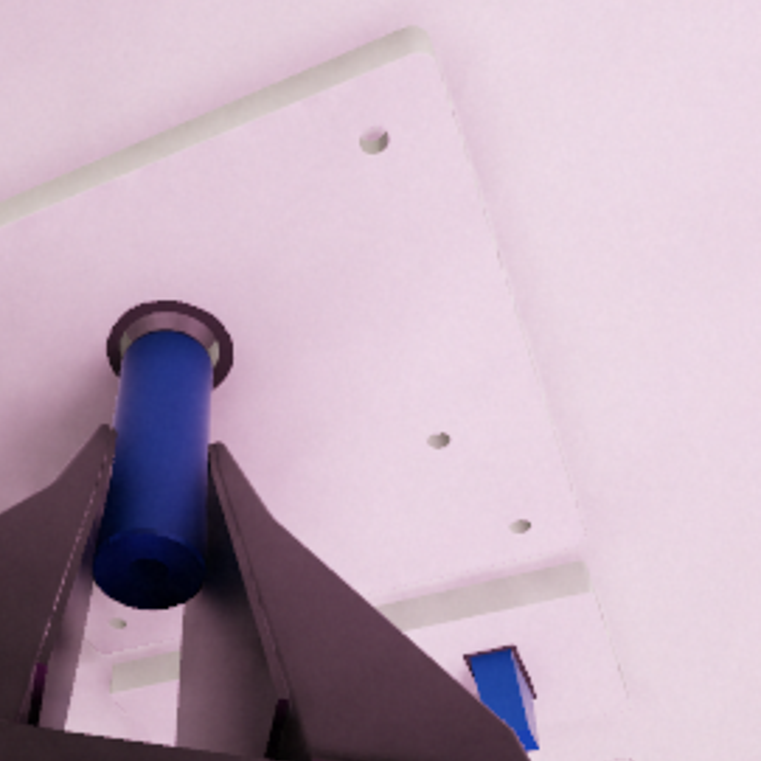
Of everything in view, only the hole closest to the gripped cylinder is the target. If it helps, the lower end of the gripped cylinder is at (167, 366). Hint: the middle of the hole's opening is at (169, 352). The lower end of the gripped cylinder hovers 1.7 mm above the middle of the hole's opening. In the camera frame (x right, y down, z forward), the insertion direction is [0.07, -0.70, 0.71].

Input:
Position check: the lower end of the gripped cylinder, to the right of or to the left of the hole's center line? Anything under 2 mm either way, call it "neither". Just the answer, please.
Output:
neither
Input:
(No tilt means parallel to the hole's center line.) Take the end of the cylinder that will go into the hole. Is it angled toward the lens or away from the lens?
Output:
Away from the lens
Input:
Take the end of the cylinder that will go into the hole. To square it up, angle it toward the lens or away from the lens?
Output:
Toward the lens
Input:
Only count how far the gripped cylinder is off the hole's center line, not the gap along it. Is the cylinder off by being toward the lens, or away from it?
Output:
Away from the lens, 2 mm.
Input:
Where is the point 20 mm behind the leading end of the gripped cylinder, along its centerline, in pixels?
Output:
(160, 438)
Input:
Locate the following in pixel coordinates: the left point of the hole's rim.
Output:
(119, 347)
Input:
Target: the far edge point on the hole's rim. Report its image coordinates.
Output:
(165, 389)
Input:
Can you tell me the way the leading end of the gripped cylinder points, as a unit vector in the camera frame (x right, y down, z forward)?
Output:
[0.06, -0.62, 0.78]
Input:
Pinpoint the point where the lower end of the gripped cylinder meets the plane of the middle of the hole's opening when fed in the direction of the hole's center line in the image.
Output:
(167, 359)
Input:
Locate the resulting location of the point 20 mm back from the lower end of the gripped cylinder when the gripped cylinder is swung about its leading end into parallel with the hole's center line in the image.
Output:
(159, 448)
